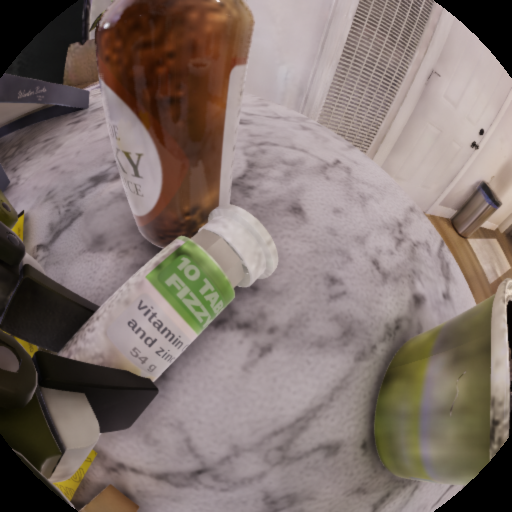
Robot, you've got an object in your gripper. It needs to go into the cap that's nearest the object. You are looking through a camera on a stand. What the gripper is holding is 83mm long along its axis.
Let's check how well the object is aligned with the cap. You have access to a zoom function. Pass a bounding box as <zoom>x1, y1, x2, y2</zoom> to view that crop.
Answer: <zoom>80, 190, 280, 390</zoom>
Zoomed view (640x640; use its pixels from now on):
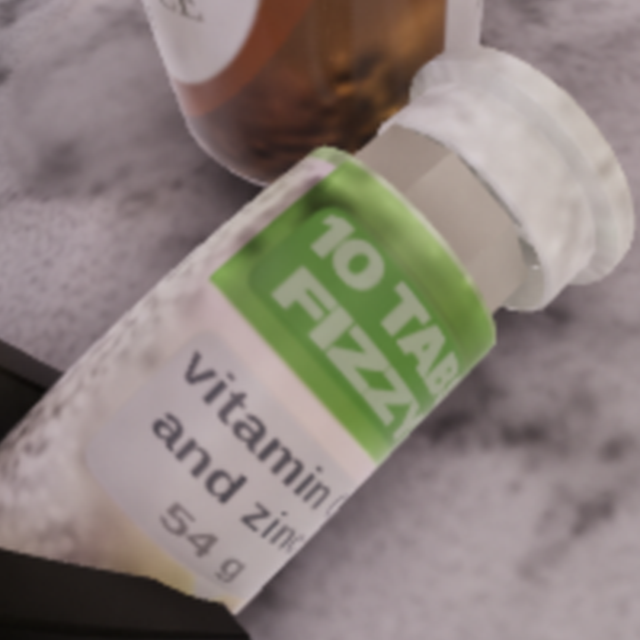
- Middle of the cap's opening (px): [456, 223]
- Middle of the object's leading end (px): [449, 208]
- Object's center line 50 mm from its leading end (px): [121, 520]
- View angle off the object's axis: 68 degrees
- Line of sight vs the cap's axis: 68 degrees
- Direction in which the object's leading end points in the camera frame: [0.62, -0.62, 0.48]

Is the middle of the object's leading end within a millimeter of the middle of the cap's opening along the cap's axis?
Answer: Yes
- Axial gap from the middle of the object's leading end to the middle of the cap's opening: 0 mm
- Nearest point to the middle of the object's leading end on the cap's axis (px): [455, 223]
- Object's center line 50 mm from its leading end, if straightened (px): [118, 518]
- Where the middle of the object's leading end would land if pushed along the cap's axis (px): [450, 207]

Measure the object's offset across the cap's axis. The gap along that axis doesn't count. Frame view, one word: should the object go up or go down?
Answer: down

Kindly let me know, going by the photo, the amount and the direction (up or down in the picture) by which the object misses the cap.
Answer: Up, 2 mm

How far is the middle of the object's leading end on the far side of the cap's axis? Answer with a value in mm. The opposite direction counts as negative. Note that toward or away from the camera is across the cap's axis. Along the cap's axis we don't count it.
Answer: -2

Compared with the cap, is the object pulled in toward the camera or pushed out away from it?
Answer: Pulled in

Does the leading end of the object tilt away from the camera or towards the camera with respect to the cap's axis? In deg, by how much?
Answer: Towards, 1 degree

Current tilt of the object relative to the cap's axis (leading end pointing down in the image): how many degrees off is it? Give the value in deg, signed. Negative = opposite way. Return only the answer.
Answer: 0
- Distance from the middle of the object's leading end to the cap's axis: 3 mm
